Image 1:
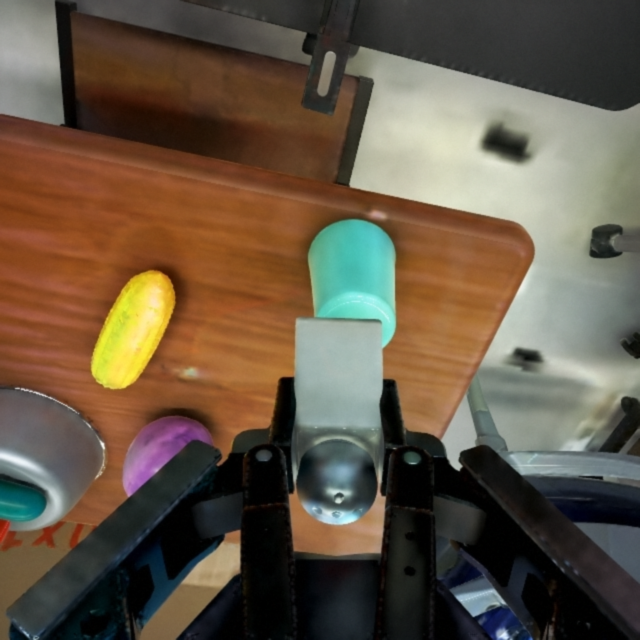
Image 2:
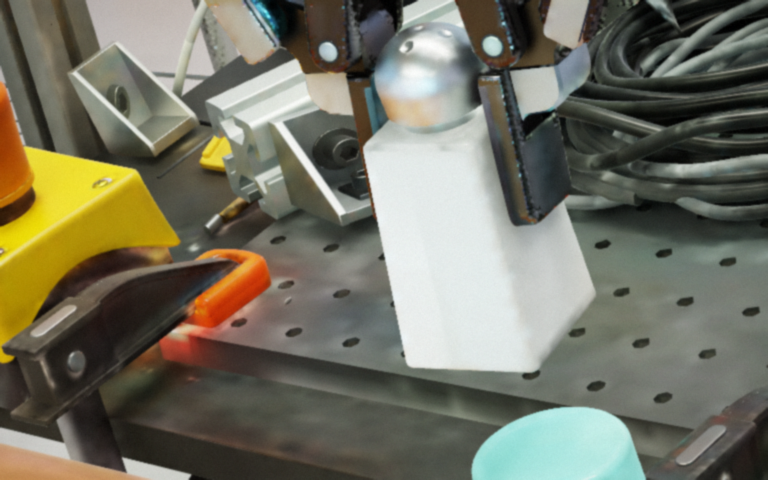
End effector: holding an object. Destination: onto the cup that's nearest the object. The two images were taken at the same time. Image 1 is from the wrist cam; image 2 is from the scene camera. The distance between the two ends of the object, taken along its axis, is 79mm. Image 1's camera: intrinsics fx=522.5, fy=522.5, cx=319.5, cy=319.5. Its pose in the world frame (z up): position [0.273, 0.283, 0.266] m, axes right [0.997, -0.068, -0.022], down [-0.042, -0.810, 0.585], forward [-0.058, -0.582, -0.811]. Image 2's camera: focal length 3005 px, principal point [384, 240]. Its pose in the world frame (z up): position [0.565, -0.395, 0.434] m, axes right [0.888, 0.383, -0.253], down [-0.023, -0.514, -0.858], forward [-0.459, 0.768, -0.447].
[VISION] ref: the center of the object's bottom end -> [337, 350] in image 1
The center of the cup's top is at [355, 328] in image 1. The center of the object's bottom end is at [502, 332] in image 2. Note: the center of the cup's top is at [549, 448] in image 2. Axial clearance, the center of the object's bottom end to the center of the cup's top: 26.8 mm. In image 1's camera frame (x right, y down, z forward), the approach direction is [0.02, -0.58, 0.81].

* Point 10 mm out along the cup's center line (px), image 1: [356, 341]
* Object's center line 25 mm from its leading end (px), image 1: [337, 390]
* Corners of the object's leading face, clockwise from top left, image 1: [295, 315], [382, 317], [375, 382], [296, 380]
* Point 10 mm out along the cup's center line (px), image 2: [539, 412]
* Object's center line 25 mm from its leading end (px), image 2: [477, 240]
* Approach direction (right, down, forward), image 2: [0.25, 0.86, 0.45]
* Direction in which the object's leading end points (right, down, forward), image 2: [0.25, 0.87, 0.43]
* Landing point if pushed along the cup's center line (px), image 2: [529, 427]
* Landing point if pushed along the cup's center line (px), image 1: [337, 314]
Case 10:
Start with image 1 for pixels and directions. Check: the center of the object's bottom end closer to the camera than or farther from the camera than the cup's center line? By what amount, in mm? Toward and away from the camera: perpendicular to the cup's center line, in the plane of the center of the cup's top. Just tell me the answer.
8.4 mm closer
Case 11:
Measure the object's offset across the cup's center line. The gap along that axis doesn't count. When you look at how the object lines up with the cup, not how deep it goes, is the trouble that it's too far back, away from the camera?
No
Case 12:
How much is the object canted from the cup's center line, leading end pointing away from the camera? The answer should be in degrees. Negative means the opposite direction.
+1
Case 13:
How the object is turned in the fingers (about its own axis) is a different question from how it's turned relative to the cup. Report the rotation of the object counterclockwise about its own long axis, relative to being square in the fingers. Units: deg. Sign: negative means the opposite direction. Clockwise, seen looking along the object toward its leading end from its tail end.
-2
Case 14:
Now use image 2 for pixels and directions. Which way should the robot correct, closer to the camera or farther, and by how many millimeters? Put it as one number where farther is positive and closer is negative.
-11.5 mm
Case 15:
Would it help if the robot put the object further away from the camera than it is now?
No
